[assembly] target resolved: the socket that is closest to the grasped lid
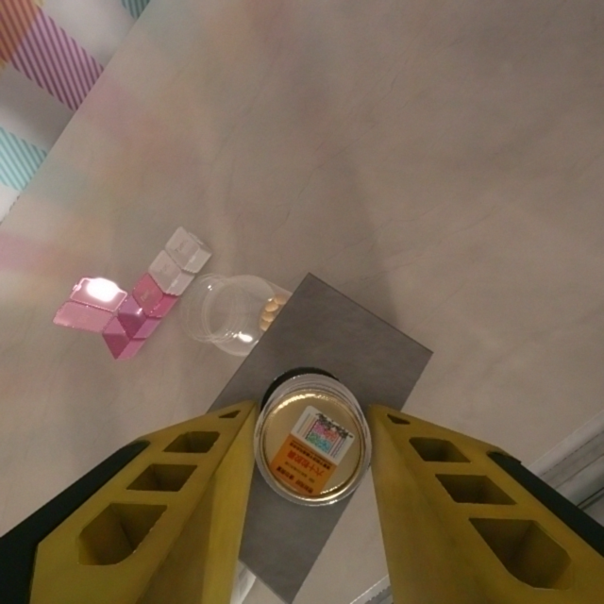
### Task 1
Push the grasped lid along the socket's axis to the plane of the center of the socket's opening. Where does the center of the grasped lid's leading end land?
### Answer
(312, 420)

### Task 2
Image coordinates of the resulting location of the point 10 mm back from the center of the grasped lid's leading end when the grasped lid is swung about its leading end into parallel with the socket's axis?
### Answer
(312, 432)

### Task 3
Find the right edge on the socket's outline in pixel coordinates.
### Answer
(358, 420)

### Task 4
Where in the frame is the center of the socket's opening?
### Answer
(306, 419)

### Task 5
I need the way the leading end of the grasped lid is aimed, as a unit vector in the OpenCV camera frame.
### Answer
[0.07, 0.06, 1.00]

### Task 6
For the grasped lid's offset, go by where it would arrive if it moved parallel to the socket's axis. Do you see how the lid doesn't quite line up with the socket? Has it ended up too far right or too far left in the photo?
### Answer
It's ended up too far right.

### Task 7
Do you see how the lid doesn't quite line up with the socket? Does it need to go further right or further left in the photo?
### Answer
It needs to go further left.

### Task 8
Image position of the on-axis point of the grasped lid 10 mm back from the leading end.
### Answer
(311, 437)

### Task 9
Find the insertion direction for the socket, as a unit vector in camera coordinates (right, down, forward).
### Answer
[0.03, 0.24, 0.97]

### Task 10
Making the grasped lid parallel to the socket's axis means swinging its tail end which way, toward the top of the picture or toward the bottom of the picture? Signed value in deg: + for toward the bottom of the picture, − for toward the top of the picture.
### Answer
-10.4

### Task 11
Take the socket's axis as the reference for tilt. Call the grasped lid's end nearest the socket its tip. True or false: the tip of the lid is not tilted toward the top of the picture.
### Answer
False

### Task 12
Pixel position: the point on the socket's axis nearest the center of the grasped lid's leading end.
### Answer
(306, 424)

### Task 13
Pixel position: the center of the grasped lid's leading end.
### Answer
(312, 424)

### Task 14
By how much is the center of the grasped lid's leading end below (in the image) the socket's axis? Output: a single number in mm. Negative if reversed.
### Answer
0

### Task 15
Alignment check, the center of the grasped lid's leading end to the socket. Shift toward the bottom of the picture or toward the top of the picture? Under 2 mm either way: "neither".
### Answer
neither
